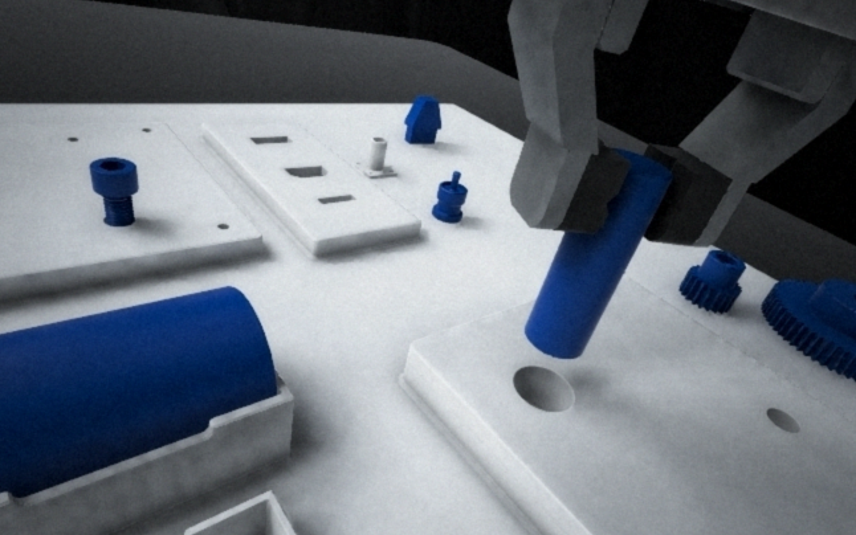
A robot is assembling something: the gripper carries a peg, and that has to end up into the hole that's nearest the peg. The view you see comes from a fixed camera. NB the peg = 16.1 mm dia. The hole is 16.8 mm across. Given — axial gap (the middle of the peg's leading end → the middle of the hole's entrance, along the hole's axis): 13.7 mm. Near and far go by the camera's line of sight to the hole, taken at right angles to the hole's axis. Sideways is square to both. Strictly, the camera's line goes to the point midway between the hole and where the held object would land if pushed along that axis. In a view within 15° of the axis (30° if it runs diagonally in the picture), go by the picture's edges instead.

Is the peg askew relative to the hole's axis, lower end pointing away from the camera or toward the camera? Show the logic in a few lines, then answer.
Lower end at x=553, y=339
30 mm back along its center line: x=600, y=239
If it were straight, that would be at x=596, y=240
The difference has a component of 1.8 px away from the camera
At about 1.73 px/mm, that's 1.8 / 1.73 = 1.0 mm
Its back end leans asin(1.0 / 30) = 2° that way, so its lower end points toward the camera
Final answer: Toward
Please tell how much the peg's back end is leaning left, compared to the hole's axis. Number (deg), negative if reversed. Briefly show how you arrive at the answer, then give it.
Lower end at x=553, y=339
30 mm back along its center line: x=600, y=239
If it were straight, that would be at x=596, y=240
The difference has a component of 2.8 px right
At about 4.49 px/mm, that's 2.8 / 4.49 = 0.6 mm
Its back end leans asin(0.6 / 30) = 1° that way, so its lower end points left
Final answer: -1
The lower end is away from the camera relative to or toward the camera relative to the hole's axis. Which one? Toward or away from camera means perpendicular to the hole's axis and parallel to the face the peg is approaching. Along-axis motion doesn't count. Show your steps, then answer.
Lower end at x=553, y=339, hole at x=544, y=387
Gap along the axis ≈ 13.7 mm
Pushed straight in, it lands at x=536, y=377
Its miss has a component of 6.2 px away from the camera
Scale that way ≈ 2.32 px/mm
Offset = 6.2 / 2.32 = 2.7 mm
Final answer: Away
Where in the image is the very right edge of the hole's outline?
x=573, y=401
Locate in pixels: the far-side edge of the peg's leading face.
x=560, y=325
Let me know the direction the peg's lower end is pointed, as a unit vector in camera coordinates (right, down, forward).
[-0.24, 0.81, 0.53]
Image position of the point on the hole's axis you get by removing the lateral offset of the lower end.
x=561, y=349
